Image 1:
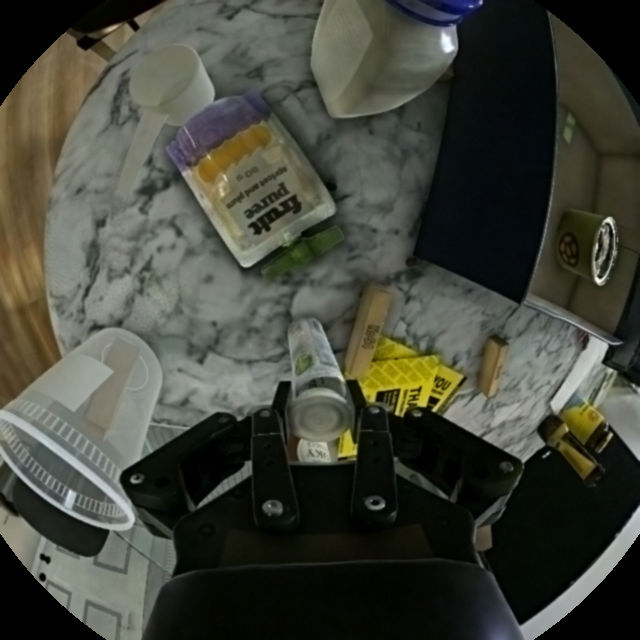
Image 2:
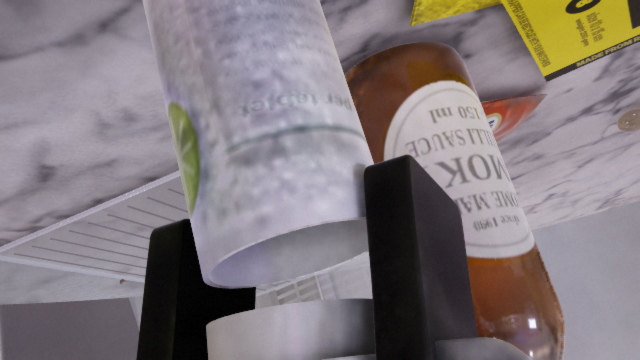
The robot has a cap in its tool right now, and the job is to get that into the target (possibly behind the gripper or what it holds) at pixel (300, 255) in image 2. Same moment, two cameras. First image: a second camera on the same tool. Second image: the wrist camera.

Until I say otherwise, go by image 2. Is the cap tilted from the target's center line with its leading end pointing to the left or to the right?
right

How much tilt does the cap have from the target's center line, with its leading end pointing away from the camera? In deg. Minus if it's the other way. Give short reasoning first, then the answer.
If it were straight, the cap would be seen about 81° from end-on
It's seen about 82° from end-on
Its rear end leans 82 - 81 = 1° further from the camera, so its leading end points nearer to the camera
Answer: -1

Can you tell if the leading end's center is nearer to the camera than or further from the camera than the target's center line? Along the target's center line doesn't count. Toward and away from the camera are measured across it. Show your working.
Image 2: leading end at (298, 316), target at (300, 255)
Image 1: leading end at (318, 407), target at (322, 395)
Let g be the gap along the axis, d the offset away from image 2's camera, and s the offset to the right in image 2
s ≈ -2.6 mm
In image 2 it looks 8.7 mm out along the axis: 0.97 g + 0.24 d = 8.7
In image 1 it looks -3.5 mm across the axis (right is positive): -0.63 d + 0.77 s = -3.5
Solving: g = 8.4 mm, d = 2.4 mm
Answer: further
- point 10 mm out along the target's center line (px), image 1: (325, 407)
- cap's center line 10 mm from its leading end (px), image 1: (319, 419)
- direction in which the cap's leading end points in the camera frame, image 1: [-0.03, -0.38, 0.93]
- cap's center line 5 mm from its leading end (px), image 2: (302, 350)
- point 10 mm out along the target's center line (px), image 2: (317, 319)
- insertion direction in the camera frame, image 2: [-0.26, -0.90, 0.34]
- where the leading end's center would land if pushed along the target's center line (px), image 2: (284, 263)
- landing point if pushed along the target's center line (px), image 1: (316, 397)

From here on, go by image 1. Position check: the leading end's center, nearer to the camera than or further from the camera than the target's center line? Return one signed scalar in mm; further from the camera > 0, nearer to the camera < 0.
+0.1
